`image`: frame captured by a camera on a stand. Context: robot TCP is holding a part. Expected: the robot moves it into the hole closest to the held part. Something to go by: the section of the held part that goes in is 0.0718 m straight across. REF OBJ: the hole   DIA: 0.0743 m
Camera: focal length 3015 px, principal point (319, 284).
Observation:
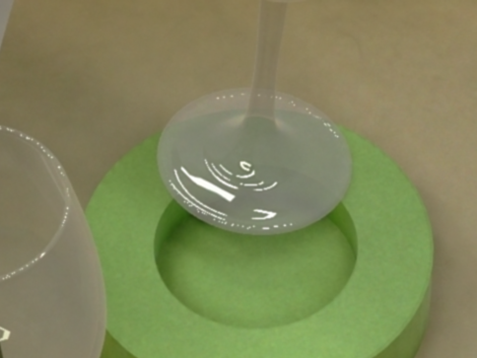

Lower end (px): (254, 163)
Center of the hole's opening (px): (255, 245)
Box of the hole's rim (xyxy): [153, 164, 357, 328]
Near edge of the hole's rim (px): (256, 328)
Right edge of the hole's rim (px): (357, 243)
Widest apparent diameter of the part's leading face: 194 px
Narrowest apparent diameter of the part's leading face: 141 px
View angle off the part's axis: 43°
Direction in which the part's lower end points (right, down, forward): [-0.10, 0.65, 0.75]
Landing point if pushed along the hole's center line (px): (254, 172)
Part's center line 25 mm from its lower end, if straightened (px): (253, 121)
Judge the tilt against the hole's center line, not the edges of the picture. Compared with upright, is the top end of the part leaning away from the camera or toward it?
away
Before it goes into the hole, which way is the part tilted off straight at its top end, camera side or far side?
Far side
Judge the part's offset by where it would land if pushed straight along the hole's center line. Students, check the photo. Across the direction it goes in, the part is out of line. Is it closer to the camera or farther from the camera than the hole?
Farther
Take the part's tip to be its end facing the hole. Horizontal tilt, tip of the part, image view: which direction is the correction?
Right
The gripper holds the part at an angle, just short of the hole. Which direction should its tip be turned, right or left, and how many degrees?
Right, 5 degrees
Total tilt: 7°
